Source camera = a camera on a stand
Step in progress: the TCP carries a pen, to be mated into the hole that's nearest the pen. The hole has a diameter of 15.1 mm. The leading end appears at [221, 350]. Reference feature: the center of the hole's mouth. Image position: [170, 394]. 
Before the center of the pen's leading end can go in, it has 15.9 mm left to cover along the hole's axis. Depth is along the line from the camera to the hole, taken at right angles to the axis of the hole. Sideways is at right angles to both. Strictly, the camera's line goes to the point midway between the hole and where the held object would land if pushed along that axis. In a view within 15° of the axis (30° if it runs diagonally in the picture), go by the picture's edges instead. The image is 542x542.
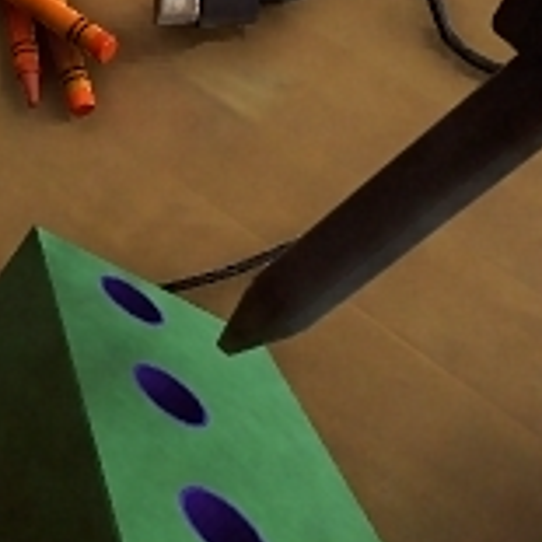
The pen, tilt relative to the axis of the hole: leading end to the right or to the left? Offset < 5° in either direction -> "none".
left

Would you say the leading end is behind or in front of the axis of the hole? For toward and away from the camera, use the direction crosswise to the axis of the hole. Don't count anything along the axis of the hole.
in front

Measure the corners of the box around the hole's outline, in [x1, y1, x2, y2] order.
[137, 366, 204, 424]

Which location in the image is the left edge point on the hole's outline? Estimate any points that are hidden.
[139, 368]

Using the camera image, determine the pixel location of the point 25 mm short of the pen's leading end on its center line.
[344, 251]

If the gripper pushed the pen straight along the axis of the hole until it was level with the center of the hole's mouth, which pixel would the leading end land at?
[163, 414]

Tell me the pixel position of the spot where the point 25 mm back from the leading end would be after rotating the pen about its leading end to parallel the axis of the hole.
[325, 236]

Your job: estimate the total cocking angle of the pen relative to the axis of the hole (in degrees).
8
